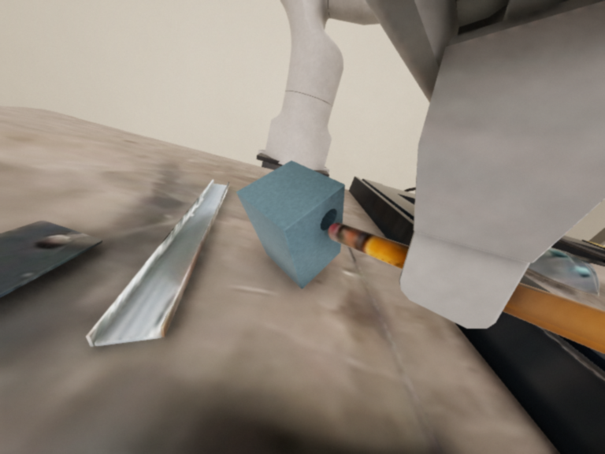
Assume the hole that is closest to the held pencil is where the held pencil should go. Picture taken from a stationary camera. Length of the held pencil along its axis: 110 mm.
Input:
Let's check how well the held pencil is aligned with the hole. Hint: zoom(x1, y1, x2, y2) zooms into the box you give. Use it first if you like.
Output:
zoom(290, 160, 410, 280)
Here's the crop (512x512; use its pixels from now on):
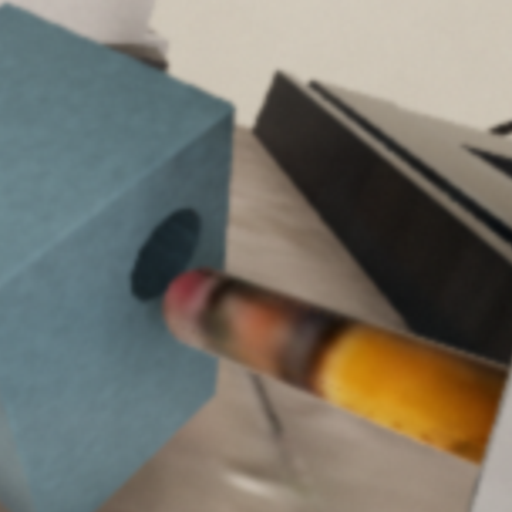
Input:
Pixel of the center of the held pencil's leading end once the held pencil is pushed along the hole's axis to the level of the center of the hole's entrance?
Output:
(157, 284)
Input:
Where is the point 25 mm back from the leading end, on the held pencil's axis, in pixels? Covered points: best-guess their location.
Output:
(418, 388)
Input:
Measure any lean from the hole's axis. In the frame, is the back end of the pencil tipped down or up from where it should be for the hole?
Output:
up
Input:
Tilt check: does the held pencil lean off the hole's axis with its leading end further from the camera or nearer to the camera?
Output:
Further
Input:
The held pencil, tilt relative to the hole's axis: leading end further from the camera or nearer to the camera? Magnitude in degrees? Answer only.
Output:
Further, 6.5°
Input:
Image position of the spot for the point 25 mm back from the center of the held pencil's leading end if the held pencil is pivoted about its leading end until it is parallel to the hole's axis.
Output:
(396, 440)
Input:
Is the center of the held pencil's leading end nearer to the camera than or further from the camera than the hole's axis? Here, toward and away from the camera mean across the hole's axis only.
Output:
Further
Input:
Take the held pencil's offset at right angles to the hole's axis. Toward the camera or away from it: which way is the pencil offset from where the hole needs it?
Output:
Away
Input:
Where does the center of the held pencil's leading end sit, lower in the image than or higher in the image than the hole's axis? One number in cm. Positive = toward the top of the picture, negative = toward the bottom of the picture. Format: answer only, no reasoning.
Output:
-0.3
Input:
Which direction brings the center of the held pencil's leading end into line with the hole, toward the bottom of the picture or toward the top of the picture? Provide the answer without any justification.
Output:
Up
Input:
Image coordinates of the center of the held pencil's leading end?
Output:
(179, 298)
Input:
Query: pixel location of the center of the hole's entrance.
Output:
(166, 255)
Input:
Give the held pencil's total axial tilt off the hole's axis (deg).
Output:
12.8°
